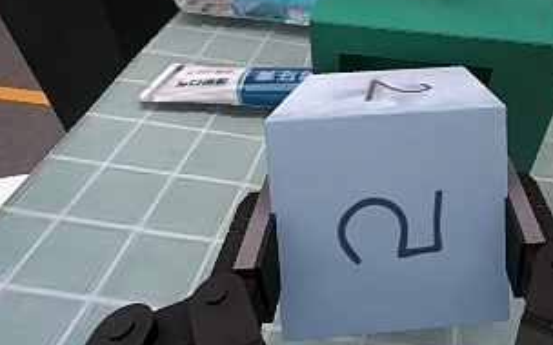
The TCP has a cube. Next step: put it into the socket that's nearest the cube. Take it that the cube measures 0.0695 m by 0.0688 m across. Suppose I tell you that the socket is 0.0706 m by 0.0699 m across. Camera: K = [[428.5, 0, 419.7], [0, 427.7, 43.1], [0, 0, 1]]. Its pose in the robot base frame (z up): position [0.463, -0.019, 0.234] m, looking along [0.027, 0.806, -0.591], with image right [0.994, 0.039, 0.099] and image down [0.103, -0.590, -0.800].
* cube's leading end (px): [391, 144]
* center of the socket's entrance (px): [410, 114]
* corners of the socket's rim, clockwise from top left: [339, 53], [492, 68], [468, 164], [341, 152]
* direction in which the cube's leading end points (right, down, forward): [-0.07, -0.11, 0.99]
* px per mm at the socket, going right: 2.0
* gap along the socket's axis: 23 mm
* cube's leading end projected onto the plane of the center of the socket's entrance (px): [395, 108]
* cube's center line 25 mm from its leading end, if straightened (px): [385, 191]
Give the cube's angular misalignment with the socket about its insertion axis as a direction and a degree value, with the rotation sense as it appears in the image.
anticlockwise 7 deg
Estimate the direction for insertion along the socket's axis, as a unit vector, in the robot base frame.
[0.00, 1.00, 0.00]
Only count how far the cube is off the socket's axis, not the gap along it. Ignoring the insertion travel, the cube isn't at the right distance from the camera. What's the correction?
Move it farther from the camera.
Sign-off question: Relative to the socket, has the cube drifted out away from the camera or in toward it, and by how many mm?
In toward the camera, 3 mm
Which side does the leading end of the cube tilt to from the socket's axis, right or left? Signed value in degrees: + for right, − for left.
-3
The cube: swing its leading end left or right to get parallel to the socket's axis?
right
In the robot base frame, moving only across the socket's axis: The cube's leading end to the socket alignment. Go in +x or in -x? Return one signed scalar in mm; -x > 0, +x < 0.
-8
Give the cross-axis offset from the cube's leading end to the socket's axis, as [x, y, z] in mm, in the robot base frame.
[7.6, 0.0, -3.3]
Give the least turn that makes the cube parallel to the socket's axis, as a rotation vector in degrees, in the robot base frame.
[30, 0, -3]
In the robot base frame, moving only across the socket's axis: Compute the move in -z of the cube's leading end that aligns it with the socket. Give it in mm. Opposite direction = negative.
3
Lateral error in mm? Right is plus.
-8 mm
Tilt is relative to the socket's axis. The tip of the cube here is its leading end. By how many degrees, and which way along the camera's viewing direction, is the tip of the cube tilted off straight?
30° away from the camera
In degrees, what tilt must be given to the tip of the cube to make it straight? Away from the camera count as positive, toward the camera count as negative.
-30°
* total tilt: 31°
